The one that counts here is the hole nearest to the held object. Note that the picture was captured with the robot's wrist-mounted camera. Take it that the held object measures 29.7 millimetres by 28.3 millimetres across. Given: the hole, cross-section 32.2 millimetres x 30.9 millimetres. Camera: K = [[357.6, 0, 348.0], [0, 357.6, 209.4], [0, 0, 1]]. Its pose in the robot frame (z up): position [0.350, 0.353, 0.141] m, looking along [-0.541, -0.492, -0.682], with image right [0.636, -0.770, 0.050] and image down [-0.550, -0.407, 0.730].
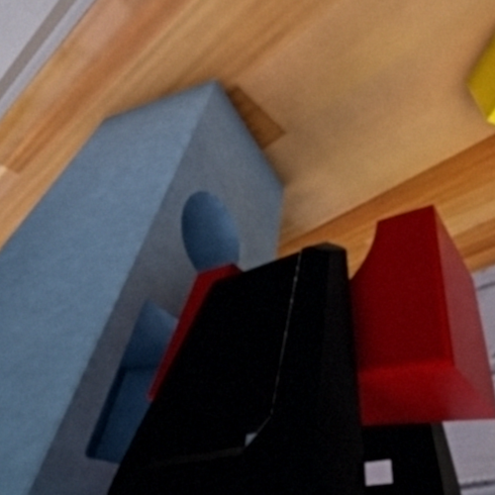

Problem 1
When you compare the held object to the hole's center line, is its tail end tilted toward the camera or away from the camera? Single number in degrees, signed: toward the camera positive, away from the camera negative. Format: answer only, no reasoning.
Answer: 13
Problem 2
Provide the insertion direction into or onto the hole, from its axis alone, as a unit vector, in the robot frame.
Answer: [-0.84, 0.54, 0.00]
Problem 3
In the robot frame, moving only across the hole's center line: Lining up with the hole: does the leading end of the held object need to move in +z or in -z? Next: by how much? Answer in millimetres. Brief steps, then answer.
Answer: Move down in the image ≈ 6.4 mm, along [-0.22, -0.34, 0.92]
Move away from the camera ≈ -4.4 mm, along [-0.50, -0.77, -0.40]
z: 6.4 × 0.92 + -4.4 × -0.4 = 7.6 mm
Final answer: 7.6 mm +z
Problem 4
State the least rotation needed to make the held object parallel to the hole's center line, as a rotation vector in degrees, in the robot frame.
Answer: [3, 5, -11]
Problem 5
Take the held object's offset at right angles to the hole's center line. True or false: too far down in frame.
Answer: False
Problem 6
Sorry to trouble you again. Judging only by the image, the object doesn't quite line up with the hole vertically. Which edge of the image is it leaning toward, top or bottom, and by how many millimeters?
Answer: Top, 6.4 mm
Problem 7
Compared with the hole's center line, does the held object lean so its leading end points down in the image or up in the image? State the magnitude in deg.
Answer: 1° up
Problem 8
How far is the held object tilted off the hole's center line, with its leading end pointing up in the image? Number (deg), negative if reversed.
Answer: 1
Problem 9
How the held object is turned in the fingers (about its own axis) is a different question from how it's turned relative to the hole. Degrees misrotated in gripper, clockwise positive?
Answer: +2°
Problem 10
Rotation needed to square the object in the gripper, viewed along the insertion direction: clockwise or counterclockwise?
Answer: Counterclockwise
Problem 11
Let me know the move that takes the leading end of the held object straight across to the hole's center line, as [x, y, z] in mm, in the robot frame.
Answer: [0.8, 1.3, 7.6]
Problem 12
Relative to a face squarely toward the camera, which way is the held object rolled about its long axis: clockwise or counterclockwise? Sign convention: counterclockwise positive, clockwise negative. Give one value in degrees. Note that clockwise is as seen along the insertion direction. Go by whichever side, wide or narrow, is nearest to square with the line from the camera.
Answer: -27
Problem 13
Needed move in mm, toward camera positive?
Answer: 4.4 mm
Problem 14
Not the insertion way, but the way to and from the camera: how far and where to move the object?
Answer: 4.4 mm closer to the camera
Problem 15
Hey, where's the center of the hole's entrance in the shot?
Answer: (170, 389)
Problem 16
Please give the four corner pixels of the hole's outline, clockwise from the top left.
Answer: (145, 297), (221, 350), (195, 480), (82, 456)
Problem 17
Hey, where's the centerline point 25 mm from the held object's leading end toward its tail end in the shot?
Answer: (305, 337)
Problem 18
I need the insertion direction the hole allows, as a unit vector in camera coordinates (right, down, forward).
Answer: [-0.95, 0.24, 0.19]
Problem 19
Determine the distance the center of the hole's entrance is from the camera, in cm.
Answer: 10.2 cm
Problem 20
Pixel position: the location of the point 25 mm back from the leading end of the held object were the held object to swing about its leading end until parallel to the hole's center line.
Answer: (316, 333)
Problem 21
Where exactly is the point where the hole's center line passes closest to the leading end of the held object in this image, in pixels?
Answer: (211, 382)
